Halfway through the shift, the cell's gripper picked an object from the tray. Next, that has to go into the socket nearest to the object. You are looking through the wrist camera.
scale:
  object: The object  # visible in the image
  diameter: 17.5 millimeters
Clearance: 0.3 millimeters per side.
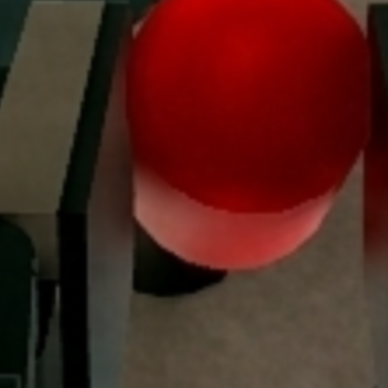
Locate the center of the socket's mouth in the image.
(166, 195)
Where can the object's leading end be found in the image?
(228, 163)
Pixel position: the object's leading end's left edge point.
(118, 162)
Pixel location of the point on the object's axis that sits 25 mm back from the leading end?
(248, 95)
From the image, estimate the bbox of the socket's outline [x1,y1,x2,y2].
[66, 96, 265, 296]
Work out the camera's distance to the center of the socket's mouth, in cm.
20.6 cm
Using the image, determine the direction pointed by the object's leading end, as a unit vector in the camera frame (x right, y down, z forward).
[-0.05, 0.30, 0.95]
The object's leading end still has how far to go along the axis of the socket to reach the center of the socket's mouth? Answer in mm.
Hard to tell when looking along the axis: probably 14 to 36 mm. A side view would settle it.
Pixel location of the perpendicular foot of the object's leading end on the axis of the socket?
(194, 150)
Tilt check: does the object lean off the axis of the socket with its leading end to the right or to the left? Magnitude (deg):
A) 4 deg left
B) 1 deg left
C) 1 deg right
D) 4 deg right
D
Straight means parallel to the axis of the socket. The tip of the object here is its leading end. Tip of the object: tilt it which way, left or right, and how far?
4° to the left
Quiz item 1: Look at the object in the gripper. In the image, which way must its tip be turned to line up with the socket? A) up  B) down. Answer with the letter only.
A
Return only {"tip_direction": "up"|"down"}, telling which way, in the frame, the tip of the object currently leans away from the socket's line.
{"tip_direction": "down"}
